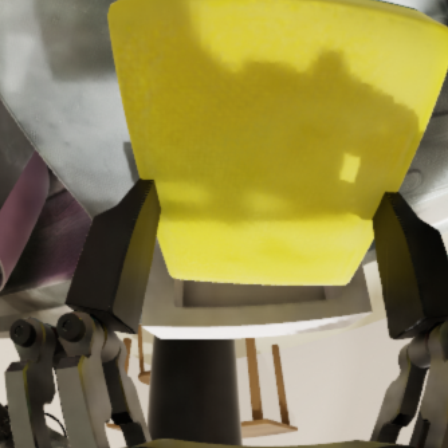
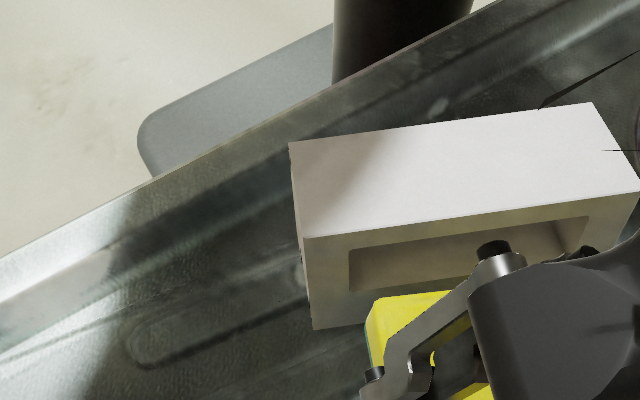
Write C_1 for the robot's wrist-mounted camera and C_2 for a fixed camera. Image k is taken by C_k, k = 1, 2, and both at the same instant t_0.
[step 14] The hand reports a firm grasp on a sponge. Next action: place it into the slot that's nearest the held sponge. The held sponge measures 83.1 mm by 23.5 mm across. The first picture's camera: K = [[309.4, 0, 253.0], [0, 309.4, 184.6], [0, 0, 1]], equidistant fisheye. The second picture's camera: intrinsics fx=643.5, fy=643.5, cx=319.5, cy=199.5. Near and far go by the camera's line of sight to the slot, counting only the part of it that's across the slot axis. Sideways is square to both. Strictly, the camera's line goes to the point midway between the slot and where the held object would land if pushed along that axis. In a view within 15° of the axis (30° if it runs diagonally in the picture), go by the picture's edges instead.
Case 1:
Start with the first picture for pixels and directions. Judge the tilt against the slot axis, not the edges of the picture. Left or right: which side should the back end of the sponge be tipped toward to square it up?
Right
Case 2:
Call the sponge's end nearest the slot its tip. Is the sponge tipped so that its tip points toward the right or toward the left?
Its tip points toward the right.
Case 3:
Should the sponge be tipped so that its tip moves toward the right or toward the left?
Its tip should move toward the left.
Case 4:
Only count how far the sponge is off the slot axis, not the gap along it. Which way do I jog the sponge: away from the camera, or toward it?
toward
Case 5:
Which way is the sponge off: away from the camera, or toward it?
away
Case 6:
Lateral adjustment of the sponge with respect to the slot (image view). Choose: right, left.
Right
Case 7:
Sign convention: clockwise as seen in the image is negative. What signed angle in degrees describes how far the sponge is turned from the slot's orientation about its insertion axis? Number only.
-6
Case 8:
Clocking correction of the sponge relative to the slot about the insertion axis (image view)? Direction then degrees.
CCW 6 deg
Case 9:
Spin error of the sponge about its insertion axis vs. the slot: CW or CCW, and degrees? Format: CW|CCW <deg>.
CW 6
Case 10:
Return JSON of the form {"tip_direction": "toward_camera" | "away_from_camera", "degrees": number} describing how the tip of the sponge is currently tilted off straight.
{"tip_direction": "toward_camera", "degrees": 10}
